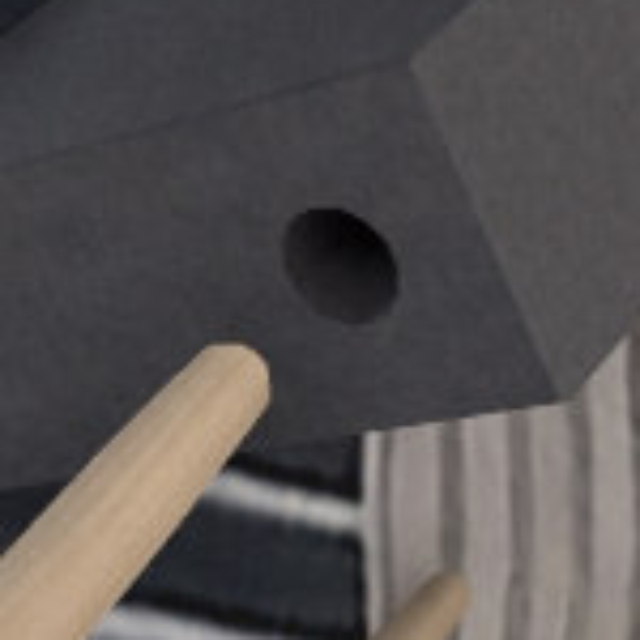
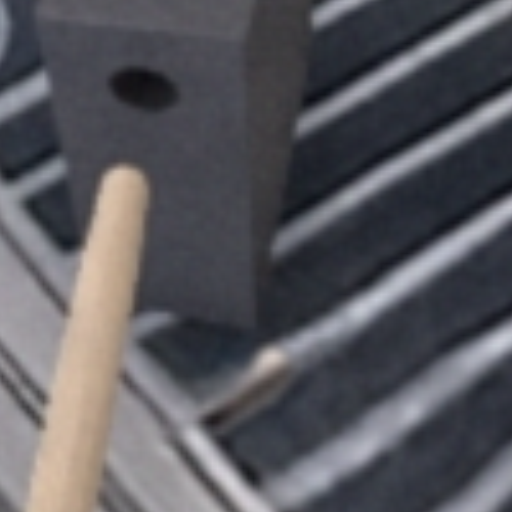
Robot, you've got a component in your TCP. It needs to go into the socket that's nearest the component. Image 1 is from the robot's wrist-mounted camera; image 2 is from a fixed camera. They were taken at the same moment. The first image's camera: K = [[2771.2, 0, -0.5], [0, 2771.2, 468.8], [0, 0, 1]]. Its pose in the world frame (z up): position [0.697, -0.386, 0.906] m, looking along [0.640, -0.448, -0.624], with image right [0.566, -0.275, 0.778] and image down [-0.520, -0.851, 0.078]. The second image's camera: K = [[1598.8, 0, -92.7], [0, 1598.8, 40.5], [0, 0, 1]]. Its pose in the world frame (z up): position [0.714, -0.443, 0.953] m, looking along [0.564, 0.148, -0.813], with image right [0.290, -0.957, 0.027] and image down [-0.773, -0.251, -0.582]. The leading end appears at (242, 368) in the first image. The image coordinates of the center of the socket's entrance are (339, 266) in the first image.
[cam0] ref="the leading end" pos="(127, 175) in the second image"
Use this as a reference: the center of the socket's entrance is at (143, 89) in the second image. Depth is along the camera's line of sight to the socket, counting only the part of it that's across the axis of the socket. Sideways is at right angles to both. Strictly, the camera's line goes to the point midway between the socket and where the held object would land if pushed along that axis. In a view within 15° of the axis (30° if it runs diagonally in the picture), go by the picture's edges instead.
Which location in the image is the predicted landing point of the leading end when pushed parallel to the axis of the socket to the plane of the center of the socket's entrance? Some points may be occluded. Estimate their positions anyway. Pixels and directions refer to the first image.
(338, 275)
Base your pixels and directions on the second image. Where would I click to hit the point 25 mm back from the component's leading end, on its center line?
(75, 435)
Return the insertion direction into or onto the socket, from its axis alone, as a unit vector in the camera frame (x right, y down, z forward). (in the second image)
[0.29, -0.77, 0.56]
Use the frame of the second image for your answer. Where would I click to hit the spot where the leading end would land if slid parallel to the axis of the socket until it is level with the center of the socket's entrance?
(149, 92)
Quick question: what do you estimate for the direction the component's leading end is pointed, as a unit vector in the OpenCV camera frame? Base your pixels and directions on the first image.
[0.52, -0.56, 0.64]
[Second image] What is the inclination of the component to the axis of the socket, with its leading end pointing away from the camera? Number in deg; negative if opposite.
2.2
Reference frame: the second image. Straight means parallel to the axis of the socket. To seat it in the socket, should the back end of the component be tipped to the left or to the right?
left
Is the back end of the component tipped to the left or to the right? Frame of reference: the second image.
right
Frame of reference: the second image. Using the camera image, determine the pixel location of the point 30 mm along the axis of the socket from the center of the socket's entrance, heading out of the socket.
(66, 385)
